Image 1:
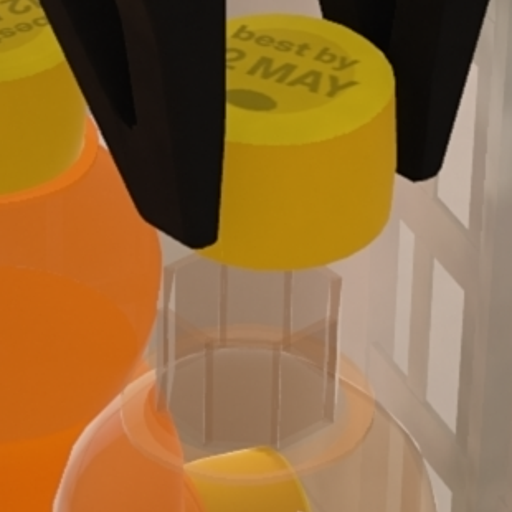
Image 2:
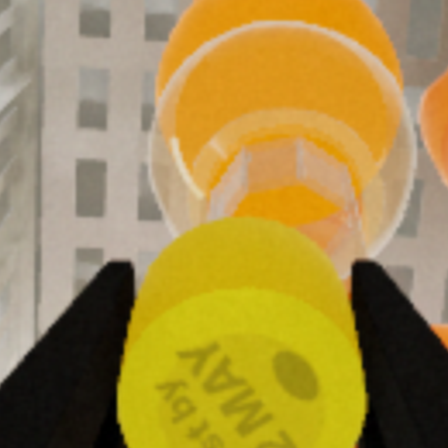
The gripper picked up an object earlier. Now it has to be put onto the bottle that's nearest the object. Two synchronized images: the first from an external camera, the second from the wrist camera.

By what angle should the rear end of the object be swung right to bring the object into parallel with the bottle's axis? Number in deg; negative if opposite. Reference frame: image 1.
1.1
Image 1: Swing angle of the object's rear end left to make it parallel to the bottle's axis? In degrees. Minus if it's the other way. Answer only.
-1.1
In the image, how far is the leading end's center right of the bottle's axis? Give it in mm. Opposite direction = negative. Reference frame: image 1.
2.9
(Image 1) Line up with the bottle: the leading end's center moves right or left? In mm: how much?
Left, 2.9 mm
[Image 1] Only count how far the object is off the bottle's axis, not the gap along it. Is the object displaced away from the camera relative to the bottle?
Yes
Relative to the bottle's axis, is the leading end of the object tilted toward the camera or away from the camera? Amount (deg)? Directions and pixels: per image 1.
Away, 1.0 degrees
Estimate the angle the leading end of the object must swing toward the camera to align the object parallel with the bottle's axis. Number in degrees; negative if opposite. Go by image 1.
1.0
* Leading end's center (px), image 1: (276, 203)
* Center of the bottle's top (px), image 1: (250, 293)
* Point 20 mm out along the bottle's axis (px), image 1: (252, 152)
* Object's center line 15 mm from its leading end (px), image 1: (276, 98)
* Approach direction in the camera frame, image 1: [-0.03, 0.82, 0.58]
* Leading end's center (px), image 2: (242, 315)
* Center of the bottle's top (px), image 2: (287, 251)
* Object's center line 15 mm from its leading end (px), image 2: (242, 387)
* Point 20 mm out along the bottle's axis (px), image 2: (291, 333)
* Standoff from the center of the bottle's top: 8.1 mm
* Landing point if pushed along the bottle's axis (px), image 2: (243, 283)
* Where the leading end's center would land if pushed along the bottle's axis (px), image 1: (274, 259)
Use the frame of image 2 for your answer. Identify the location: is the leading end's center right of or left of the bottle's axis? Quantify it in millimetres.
Left, 6.1 mm
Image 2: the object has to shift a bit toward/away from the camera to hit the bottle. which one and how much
toward, 4.9 mm
